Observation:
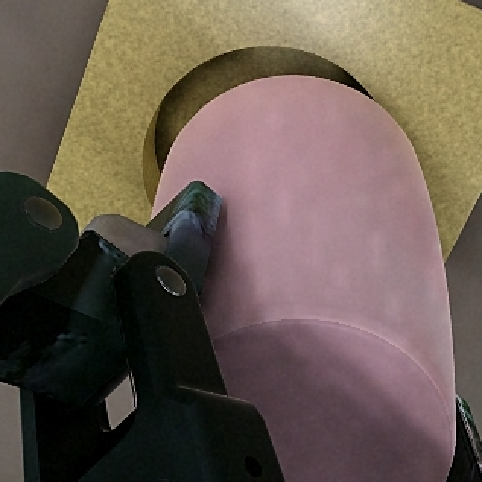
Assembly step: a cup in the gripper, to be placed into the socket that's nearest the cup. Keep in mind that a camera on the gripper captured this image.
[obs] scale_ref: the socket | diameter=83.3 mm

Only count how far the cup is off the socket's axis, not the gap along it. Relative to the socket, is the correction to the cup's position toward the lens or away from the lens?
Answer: Toward the lens
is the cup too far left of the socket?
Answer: no
